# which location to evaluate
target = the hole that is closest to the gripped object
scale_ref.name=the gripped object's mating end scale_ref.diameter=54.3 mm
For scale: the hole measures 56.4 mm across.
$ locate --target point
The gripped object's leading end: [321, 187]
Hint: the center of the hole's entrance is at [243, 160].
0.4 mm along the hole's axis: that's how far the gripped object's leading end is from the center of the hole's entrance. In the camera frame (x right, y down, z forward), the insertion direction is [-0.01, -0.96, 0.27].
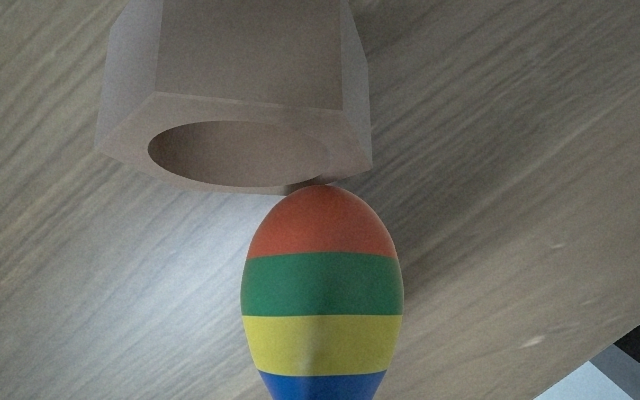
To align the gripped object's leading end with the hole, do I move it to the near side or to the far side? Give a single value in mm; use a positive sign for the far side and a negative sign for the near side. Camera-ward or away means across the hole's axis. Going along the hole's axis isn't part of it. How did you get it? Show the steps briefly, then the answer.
Leading end at [321, 187], hole at [243, 160]
Gap along the axis ≈ 0.4 mm
Pushed straight in, it lands at [321, 186]
Its miss has a component of 24.5 px to the far side
Scale that way ≈ 0.93 px/mm
Offset = 24.5 / 0.93 = 26.3 mm
Answer: -26.3

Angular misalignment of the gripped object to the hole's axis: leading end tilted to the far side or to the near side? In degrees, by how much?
1° to the far side

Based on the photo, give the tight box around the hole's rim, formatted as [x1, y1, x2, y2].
[147, 120, 332, 187]

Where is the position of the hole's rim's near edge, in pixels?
[232, 120]

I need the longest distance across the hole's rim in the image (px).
185

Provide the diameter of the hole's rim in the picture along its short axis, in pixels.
66

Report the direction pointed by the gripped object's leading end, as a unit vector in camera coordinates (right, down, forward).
[-0.01, -0.96, 0.29]

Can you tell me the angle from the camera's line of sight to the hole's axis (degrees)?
69

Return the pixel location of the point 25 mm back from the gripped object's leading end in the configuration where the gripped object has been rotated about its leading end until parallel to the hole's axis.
[322, 252]
